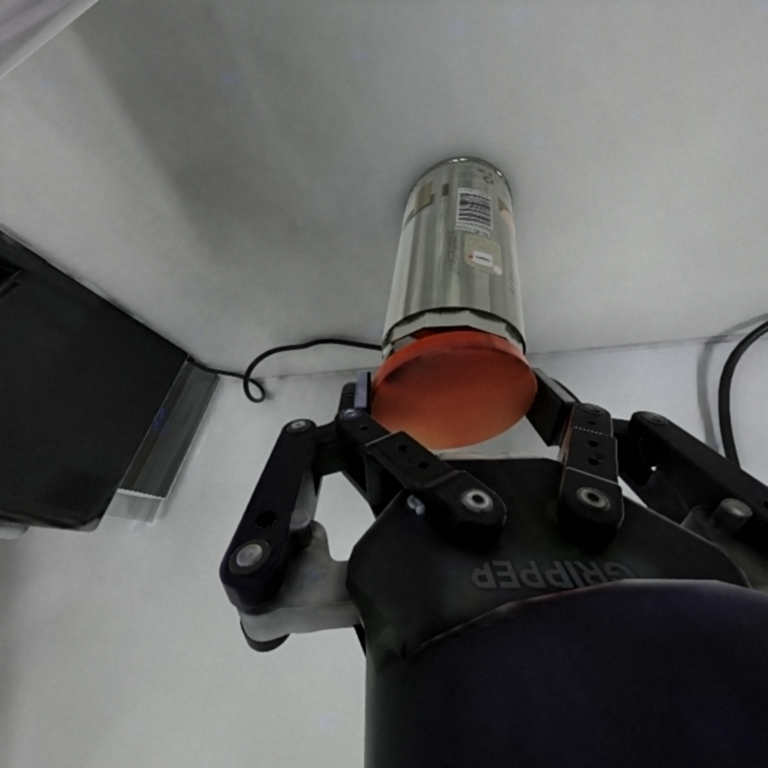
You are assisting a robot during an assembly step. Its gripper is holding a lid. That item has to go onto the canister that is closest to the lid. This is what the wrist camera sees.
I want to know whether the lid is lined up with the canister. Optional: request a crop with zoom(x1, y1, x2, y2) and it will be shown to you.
zoom(320, 250, 590, 520)
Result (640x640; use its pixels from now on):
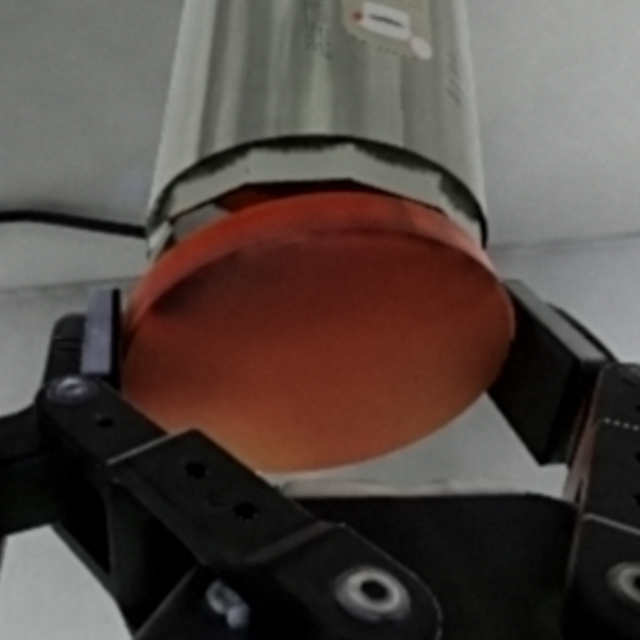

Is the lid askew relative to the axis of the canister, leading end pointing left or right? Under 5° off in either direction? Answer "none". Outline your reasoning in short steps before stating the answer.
Leading end at (302, 336)
10 mm back along its center line: (311, 375)
If it were straight, that would be at (301, 380)
The difference has a component of 10.3 px right
At about 5.14 px/mm, that's 10.3 / 5.14 = 2.0 mm
Its tail end leans asin(2.0 / 10) = 12° that way, so its leading end points left
Answer: Left

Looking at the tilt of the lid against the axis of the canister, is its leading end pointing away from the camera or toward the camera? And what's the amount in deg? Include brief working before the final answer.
Leading end at (302, 336)
10 mm back along its center line: (311, 375)
If it were straight, that would be at (301, 380)
The difference has a component of 4.1 px toward the camera
At about 2.16 px/mm, that's 4.1 / 2.16 = 1.9 mm
Its tail end leans asin(1.9 / 10) = 11° that way, so its leading end points away from the camera
Answer: Away, 11°

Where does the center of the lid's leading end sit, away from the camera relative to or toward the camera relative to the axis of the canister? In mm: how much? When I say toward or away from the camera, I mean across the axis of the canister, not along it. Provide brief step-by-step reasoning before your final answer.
Leading end at (302, 336), canister at (306, 282)
Gap along the axis ≈ 13.6 mm
Pushed straight on, it lands at (305, 281)
Its miss has a component of 1.3 px toward the camera
Scale that way ≈ 2.5 px/mm
Offset = 1.3 / 2.5 = 0.5 mm
Answer: Toward, 0.5 mm
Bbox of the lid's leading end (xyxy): [119, 192, 494, 436]
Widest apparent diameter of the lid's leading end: 379 px
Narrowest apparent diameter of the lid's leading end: 237 px
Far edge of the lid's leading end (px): (304, 434)
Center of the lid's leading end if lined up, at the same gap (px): (304, 338)
